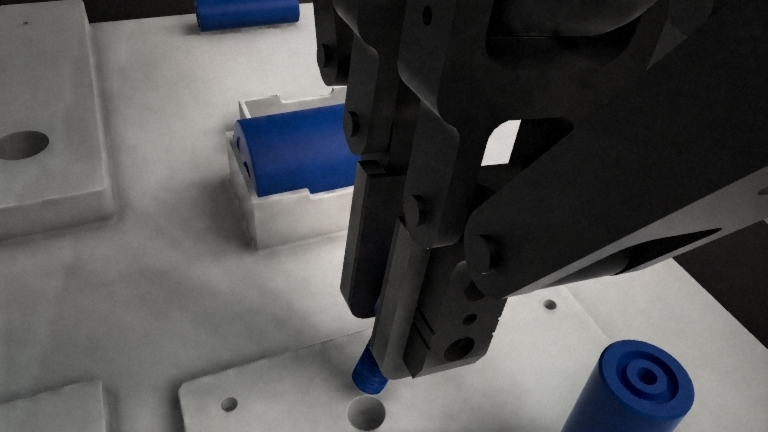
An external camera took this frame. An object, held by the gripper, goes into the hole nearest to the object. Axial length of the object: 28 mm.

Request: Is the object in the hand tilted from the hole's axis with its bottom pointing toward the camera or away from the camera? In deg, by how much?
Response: toward, 12 degrees

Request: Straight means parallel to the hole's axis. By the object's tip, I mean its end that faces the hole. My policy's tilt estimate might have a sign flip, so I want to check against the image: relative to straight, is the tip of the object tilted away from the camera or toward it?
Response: The tip is tilted toward the camera.

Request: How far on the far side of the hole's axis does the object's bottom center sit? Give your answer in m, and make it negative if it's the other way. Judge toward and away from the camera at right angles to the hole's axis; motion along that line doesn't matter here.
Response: 0.0047

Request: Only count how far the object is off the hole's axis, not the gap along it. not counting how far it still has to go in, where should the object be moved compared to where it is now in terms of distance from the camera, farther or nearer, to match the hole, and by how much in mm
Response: nearer, 4.7 mm

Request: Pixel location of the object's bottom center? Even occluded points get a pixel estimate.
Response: (367,381)

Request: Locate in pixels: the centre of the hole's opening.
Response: (366,412)

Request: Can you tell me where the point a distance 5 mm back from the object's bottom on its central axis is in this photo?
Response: (375,366)

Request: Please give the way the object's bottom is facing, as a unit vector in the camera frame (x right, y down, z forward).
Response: [-0.38, 0.80, 0.46]

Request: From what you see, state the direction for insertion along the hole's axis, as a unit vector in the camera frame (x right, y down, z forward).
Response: [-0.07, 0.75, 0.66]

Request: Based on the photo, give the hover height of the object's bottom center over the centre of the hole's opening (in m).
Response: 0.0055 m

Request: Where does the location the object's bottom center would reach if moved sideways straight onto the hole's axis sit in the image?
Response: (367,399)

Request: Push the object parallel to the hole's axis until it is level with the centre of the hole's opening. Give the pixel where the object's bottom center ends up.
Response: (366,394)
